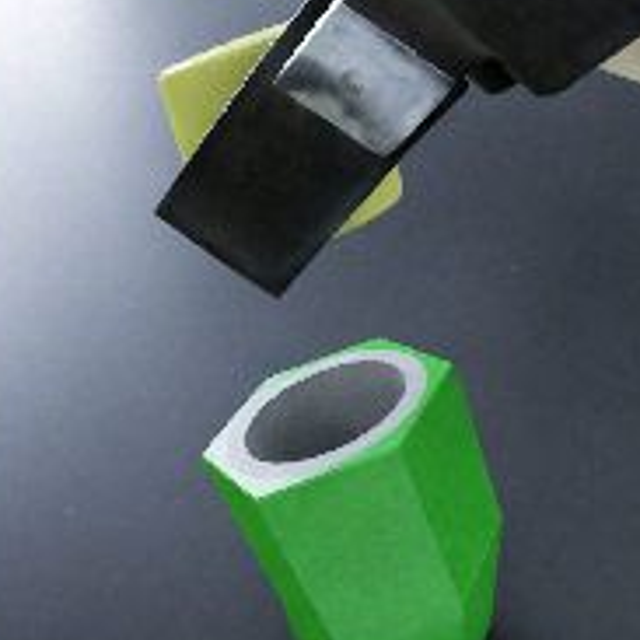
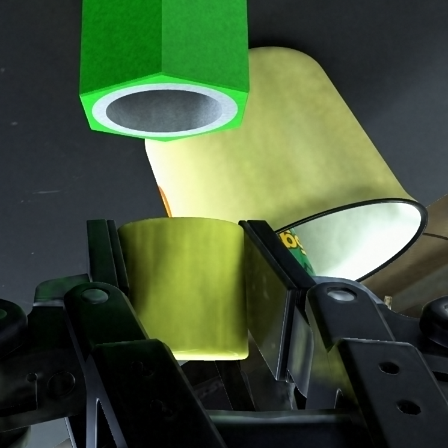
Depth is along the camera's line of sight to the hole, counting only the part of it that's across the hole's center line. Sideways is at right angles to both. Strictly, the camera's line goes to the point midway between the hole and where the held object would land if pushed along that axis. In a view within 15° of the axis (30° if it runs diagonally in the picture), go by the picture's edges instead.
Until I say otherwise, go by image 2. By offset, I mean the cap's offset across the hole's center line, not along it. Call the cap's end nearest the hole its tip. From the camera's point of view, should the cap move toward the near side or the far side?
Toward the far side.
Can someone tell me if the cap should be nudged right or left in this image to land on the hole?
It should be nudged left.
